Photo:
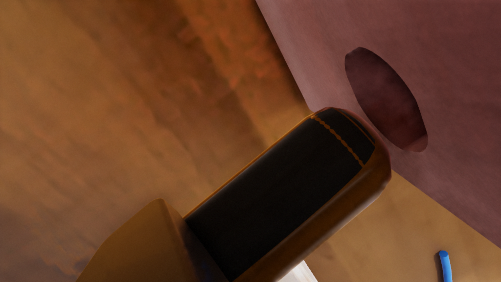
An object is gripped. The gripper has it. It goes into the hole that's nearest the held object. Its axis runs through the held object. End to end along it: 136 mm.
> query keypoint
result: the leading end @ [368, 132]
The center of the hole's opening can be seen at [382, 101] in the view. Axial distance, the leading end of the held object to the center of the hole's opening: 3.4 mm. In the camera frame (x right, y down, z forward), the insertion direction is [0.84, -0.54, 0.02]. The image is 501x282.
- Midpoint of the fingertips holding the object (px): [171, 256]
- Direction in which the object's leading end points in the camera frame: [0.77, -0.63, 0.02]
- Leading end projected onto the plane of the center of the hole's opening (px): [387, 120]
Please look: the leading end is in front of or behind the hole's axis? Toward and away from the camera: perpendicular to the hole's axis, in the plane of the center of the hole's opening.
Behind
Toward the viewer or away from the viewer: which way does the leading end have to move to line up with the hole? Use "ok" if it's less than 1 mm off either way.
Toward
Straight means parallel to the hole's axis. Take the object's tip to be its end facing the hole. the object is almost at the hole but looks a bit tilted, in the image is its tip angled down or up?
its tip is angled up.
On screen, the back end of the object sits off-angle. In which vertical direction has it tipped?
Down
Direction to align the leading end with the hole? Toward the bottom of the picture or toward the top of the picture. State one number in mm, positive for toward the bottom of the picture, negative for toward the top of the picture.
-2.8
